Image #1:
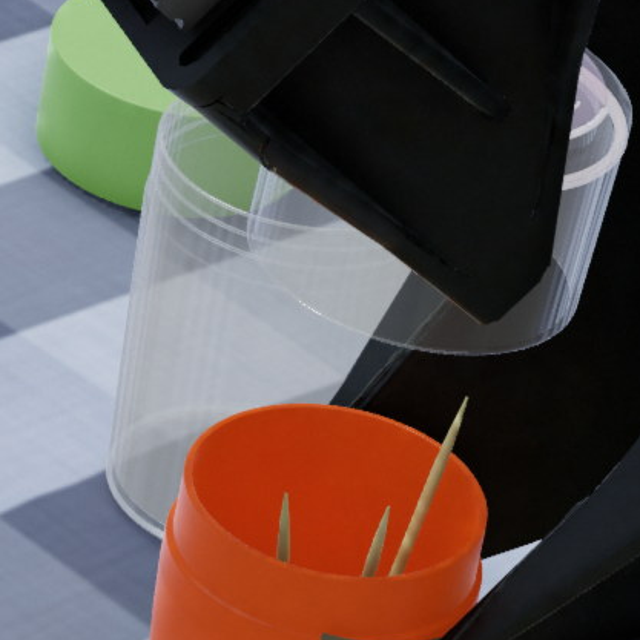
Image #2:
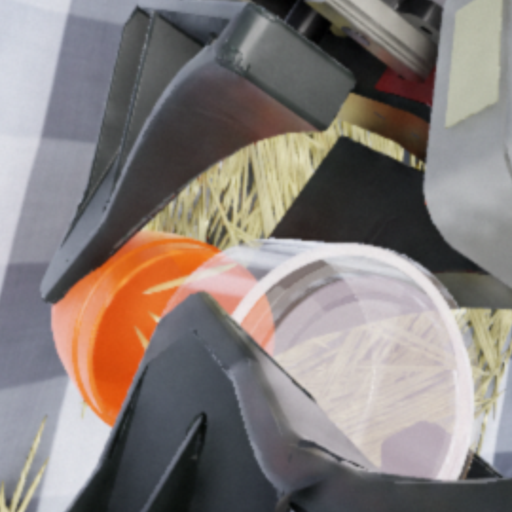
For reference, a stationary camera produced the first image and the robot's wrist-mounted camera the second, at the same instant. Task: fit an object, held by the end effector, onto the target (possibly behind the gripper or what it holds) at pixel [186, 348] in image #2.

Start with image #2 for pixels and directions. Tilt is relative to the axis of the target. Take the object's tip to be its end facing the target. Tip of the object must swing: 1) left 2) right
2
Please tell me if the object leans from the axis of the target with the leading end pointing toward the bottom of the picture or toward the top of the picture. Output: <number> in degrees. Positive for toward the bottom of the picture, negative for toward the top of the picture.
+4
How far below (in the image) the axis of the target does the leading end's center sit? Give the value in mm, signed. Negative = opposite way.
-5
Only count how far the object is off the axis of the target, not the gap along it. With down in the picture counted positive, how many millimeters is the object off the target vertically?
-5 mm
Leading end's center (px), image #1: (411, 264)
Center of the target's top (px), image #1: (336, 489)
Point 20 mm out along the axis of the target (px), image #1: (358, 374)
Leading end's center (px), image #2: (267, 370)
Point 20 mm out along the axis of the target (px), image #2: (219, 371)
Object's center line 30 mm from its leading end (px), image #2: (355, 407)
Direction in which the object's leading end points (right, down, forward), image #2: [-0.47, 0.13, 0.88]
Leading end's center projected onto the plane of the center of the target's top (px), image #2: (196, 326)
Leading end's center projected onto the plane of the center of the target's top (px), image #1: (367, 484)
